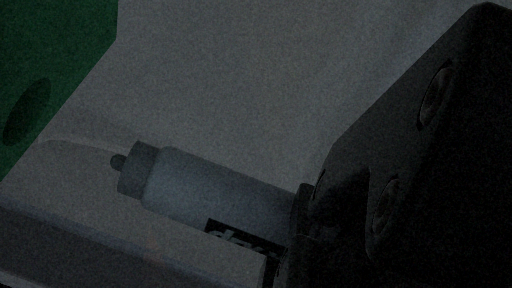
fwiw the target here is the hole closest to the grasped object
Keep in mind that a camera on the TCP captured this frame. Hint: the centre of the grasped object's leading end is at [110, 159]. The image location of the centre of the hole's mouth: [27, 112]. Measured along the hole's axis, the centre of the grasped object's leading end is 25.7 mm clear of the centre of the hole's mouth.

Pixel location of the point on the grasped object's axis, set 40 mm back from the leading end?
[255, 214]

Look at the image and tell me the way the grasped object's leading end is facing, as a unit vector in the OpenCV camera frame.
[-0.93, -0.36, -0.01]

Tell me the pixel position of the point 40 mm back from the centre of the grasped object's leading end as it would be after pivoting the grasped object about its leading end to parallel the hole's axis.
[246, 234]

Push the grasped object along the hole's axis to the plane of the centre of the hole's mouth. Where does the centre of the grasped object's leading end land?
[23, 110]

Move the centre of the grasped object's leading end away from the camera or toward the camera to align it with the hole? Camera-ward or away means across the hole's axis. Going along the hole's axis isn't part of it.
away

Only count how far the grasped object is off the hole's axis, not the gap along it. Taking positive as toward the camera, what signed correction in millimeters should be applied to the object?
-3 mm

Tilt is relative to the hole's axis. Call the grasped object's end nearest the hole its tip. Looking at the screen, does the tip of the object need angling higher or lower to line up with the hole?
Higher
